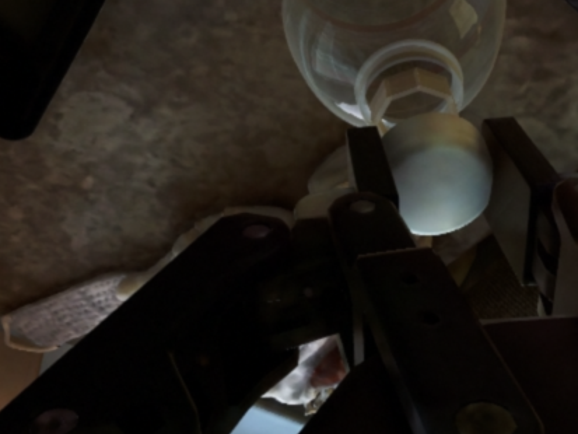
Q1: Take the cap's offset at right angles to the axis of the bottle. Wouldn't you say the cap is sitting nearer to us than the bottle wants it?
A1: Yes

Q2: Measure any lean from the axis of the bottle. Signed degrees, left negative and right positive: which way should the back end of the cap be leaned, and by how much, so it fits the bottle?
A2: -3°

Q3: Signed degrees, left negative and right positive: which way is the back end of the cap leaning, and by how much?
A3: +3°

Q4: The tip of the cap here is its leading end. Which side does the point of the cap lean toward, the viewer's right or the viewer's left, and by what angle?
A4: The viewer's left, 3°

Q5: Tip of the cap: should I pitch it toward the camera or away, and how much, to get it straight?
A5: Toward, 7°

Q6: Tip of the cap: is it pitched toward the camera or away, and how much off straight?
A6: Away, 7°

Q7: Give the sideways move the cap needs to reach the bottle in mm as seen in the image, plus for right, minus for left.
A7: -0.7 mm

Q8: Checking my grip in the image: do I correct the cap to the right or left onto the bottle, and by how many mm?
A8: Left, 0.7 mm
